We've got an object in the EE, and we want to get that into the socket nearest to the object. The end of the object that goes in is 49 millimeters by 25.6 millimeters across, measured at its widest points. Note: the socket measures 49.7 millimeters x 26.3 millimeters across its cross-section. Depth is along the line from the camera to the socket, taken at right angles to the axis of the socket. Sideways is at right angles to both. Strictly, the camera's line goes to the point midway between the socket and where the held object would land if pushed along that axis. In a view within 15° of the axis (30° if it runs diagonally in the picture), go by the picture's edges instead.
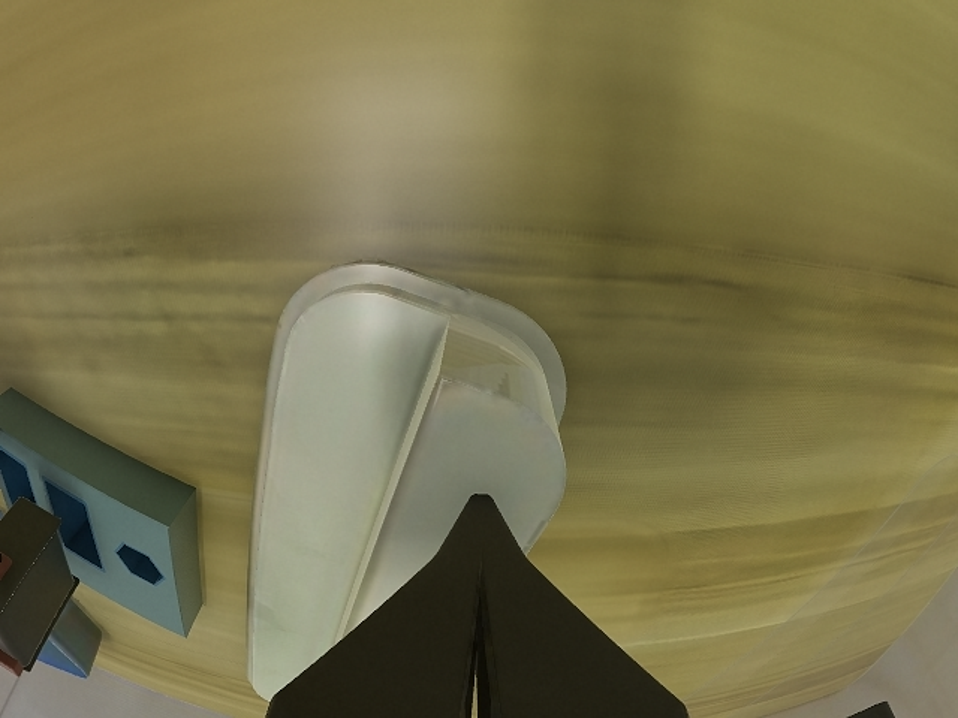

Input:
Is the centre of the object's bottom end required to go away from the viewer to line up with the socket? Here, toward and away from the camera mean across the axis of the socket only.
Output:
no
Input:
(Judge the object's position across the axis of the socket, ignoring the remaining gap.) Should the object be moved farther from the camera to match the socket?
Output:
No
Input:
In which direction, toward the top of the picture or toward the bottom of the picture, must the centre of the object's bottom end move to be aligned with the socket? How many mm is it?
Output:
down, 4.4 mm
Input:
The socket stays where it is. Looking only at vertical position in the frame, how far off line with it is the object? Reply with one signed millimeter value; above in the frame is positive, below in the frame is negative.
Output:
+4.4 mm
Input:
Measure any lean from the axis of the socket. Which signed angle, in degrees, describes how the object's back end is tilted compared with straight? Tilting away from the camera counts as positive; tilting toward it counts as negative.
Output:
-3°
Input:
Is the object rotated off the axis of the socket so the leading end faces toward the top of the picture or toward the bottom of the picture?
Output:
up
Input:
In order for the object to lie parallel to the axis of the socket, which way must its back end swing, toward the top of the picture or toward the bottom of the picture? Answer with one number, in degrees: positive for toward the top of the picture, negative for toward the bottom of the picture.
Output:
3
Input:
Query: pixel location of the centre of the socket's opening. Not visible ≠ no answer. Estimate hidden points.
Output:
(73, 527)
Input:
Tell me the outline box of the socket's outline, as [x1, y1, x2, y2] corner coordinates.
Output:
[44, 479, 103, 569]
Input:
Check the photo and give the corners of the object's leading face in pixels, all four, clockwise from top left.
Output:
(22, 493), (62, 516), (81, 579), (44, 558)
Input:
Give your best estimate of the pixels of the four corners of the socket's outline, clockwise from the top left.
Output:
(44, 479), (84, 505), (103, 569), (65, 546)
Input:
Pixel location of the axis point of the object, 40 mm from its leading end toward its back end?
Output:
(10, 602)
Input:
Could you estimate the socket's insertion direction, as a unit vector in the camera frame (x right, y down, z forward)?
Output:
[0.01, -0.42, 0.91]
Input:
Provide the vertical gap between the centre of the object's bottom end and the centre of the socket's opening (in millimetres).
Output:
12.1 mm
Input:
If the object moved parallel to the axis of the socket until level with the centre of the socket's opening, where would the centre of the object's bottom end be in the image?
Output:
(65, 523)
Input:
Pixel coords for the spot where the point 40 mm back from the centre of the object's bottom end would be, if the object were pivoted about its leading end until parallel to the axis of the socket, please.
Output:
(6, 599)
